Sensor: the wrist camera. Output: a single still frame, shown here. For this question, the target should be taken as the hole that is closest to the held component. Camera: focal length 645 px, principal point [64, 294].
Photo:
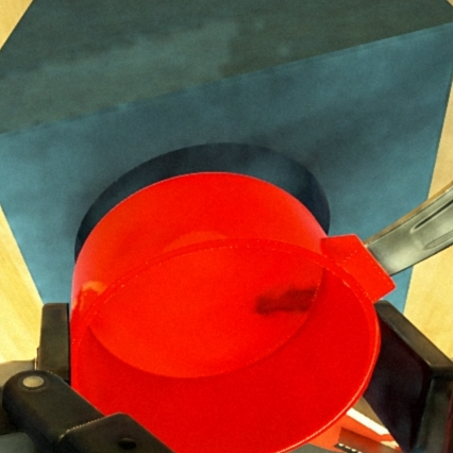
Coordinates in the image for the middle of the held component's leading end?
[197, 284]
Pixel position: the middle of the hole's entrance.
[199, 249]
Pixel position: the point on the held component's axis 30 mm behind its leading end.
[215, 355]
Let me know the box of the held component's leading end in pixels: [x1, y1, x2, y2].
[73, 169, 325, 375]
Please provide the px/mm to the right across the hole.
3.4
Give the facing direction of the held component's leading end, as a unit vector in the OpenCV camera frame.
[0.02, -0.59, 0.81]
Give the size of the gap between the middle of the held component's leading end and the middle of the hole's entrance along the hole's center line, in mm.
14.1 mm
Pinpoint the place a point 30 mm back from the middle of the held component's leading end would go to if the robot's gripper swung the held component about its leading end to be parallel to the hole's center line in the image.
[218, 371]
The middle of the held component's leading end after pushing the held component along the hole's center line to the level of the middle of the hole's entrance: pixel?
[189, 249]
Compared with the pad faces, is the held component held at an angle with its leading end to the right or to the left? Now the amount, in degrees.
0 deg
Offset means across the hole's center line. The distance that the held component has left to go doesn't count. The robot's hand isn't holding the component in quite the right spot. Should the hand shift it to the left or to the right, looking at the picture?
It should shift it to the right.
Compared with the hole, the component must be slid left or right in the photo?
Right
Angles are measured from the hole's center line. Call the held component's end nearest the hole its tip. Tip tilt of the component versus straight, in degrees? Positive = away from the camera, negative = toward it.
+12°
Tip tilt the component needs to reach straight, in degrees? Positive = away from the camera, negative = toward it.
-12°
